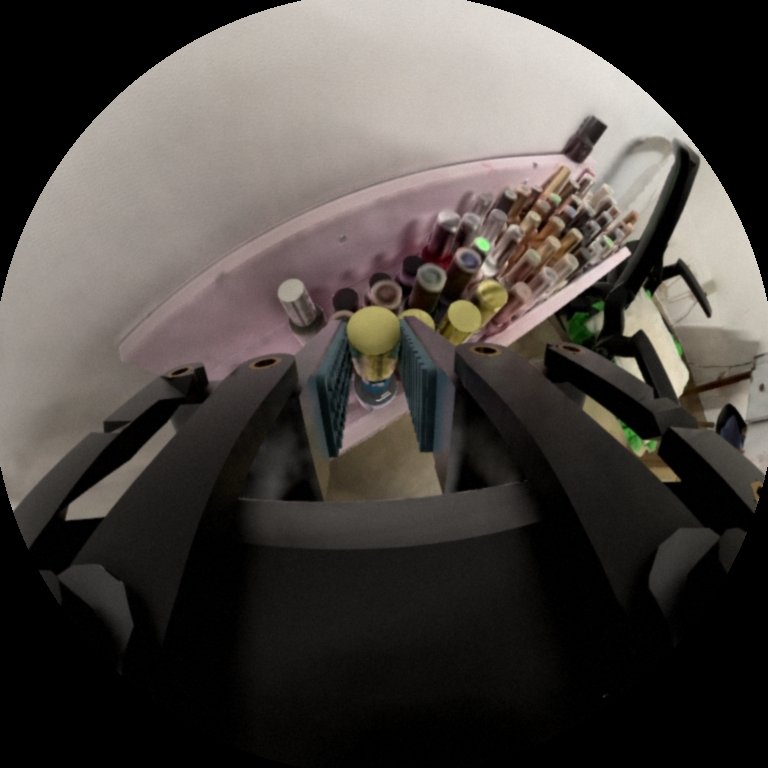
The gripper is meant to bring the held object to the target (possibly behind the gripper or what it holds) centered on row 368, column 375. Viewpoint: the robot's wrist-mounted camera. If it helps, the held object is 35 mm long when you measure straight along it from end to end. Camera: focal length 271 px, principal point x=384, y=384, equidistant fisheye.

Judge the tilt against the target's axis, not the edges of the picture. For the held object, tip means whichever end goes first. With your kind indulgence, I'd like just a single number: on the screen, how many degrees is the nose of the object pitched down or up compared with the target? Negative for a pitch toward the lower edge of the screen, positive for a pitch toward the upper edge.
-4°
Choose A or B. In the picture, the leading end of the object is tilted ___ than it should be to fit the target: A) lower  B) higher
A
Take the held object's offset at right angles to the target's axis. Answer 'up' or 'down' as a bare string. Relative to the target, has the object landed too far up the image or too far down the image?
up
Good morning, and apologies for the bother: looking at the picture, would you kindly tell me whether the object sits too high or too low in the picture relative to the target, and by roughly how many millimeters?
Too high, by 3 mm
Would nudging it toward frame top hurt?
Yes
